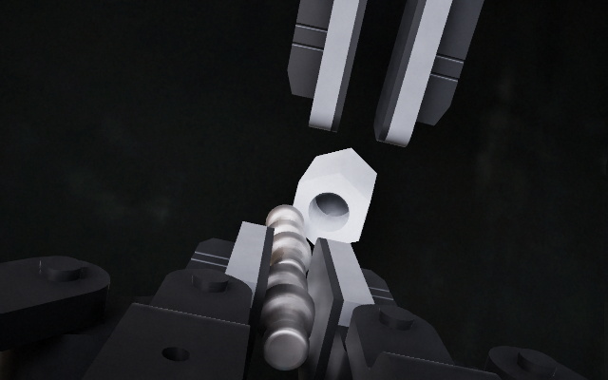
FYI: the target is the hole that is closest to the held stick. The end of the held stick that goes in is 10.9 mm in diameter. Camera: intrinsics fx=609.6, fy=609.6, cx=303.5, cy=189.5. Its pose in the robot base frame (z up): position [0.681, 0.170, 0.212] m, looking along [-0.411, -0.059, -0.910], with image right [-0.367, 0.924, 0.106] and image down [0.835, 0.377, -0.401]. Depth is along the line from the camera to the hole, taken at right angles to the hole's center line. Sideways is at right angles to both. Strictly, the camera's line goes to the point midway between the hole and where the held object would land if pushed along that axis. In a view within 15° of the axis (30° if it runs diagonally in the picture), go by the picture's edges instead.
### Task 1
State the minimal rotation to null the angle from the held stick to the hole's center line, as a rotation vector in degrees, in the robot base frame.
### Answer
[7, 8, -6]
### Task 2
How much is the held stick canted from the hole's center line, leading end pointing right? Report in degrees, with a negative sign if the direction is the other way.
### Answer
-8
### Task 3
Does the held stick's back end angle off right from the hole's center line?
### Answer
Yes
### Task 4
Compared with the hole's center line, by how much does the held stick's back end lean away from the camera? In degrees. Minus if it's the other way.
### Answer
-9
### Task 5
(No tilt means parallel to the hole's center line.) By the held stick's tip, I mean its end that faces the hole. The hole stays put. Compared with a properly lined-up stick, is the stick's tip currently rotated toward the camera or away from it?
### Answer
The tip is rotated 9° away from the camera.
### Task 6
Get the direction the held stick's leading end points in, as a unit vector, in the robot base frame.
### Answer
[-0.56, -0.16, -0.81]
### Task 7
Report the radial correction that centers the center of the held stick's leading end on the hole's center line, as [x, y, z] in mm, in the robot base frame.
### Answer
[-5.1, 10.3, 4.8]
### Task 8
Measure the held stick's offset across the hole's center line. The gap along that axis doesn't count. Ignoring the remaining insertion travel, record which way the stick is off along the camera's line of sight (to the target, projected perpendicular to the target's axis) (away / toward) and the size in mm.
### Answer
Away, 8.0 mm
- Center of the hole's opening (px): (328,212)
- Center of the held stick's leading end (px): (285,223)
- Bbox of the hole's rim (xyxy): [308, 192, 349, 231]
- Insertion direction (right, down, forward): [0.17, -0.28, 0.94]
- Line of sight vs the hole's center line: 20 deg
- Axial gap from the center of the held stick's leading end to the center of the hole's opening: 2.8 mm
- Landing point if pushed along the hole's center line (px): (287,219)
